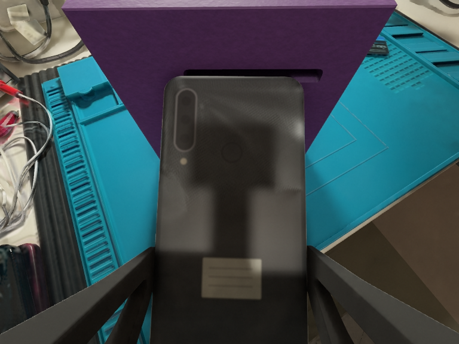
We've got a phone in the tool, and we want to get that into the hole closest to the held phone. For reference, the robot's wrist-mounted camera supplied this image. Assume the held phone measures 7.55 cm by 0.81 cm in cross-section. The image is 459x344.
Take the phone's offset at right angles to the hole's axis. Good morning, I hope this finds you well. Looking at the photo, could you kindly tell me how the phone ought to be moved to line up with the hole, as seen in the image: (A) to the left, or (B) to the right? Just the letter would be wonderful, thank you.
B
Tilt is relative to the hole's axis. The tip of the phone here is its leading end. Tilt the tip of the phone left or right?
Left
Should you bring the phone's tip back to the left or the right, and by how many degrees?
The left, 2°
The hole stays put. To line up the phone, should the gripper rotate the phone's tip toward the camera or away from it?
Rotate the tip 20° away from the camera.
